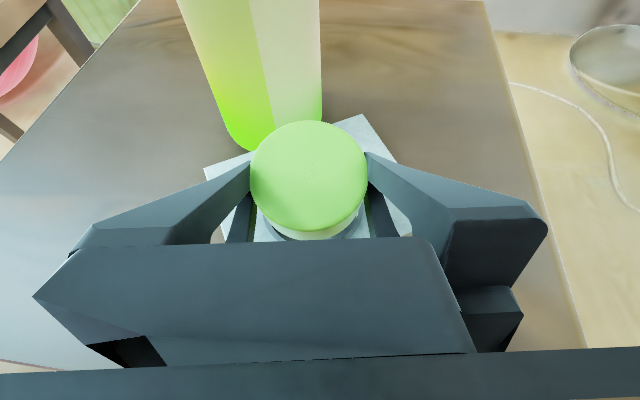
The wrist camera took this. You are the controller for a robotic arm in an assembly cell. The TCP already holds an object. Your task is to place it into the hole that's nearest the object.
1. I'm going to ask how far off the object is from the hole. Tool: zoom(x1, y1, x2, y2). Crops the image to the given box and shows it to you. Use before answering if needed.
zoom(220, 110, 400, 290)
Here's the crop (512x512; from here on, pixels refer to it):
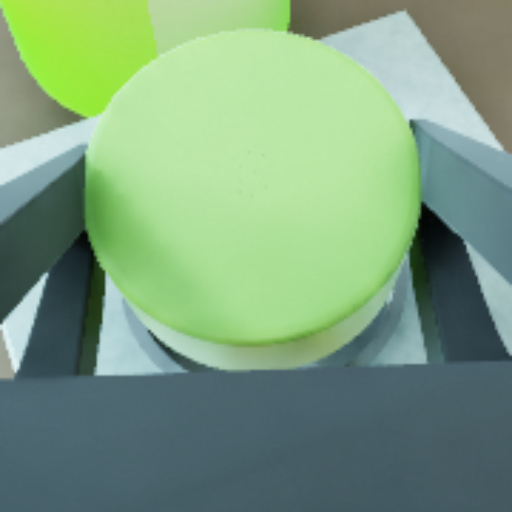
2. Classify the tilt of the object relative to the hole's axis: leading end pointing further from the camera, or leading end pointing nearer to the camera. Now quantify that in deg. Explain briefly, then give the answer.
If it were straight, the object would be seen about 31° from end-on
It's seen about 20° from end-on
Its tail end leans 31 - 20 = 11° nearer to the camera, so its leading end points further from the camera
=> Further, 11 degrees
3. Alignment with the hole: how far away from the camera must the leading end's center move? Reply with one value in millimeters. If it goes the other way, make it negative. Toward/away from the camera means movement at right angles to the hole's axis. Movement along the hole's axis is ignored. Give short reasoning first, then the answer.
Leading end at (257, 228), hole at (264, 268)
Gap along the axis ≈ 22.4 mm
Pushed straight in, it lands at (263, 290)
Its miss has a component of 21.6 px nearer to the camera
Scale that way ≈ 4.69 px/mm
Offset = 21.6 / 4.69 = 4.6 mm
=> +4.6
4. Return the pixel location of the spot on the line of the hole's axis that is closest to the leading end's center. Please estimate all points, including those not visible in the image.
(258, 204)
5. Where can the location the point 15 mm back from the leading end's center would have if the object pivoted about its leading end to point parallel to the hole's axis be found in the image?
(253, 176)
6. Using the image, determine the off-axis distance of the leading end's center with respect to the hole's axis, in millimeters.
4.6 mm
